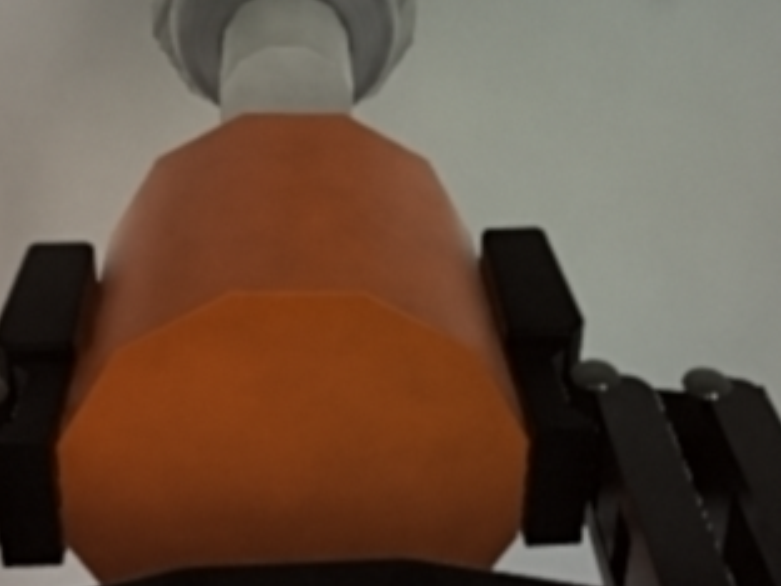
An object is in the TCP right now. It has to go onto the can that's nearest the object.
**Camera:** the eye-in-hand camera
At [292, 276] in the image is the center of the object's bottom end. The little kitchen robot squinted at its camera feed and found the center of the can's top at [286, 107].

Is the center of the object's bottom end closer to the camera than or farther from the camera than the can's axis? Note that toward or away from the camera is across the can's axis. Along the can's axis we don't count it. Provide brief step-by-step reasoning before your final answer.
Leading end at [292, 276], can at [286, 107]
Gap along the axis ≈ 30.2 mm
Pushed straight on, it lands at [290, 150]
Its miss has a component of 42.9 px farther from the camera
Scale that way ≈ 6.39 px/mm
Offset = 42.9 / 6.39 = 6.7 mm
Answer: farther
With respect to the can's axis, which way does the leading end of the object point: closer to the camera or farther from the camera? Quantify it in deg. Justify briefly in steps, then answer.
If it were straight, the object would be seen about 35° from end-on
It's seen about 29° from end-on
Its rear end leans 35 - 29 = 6° closer to the camera, so its leading end points farther from the camera
Answer: 6 degrees farther
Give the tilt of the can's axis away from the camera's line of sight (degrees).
28
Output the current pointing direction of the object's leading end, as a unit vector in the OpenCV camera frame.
[-0.06, -0.42, 0.90]
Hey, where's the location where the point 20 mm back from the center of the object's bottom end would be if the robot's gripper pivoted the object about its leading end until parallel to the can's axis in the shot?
[294, 385]
